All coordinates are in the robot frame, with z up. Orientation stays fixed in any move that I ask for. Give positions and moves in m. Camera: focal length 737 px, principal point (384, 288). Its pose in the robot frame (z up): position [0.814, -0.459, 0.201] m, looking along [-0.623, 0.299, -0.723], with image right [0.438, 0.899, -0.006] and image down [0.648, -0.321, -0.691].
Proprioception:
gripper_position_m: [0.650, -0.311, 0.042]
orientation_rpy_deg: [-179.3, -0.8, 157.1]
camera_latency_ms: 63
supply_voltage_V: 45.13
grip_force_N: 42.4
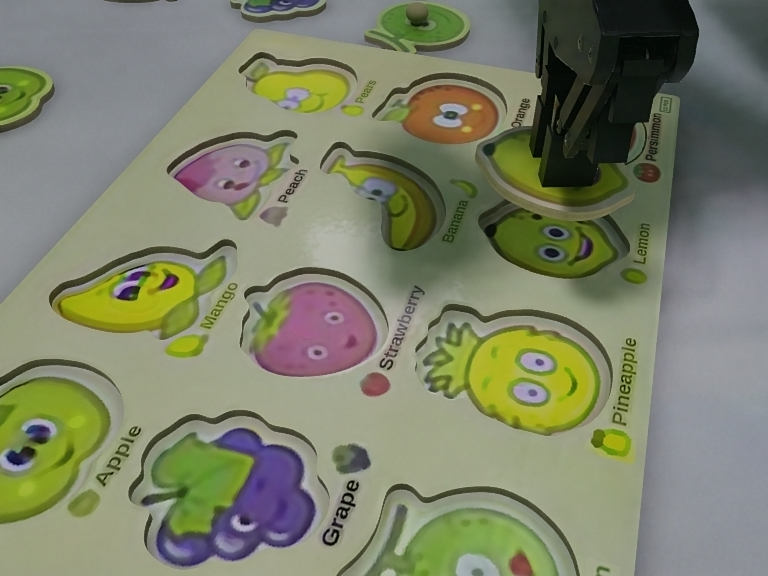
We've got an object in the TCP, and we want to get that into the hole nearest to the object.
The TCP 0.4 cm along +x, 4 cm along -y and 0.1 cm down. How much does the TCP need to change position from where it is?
[0.004, -0.040, -0.001]
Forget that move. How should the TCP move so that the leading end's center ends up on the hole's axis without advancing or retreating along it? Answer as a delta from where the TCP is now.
[-0.001, 0.006, 0.000]
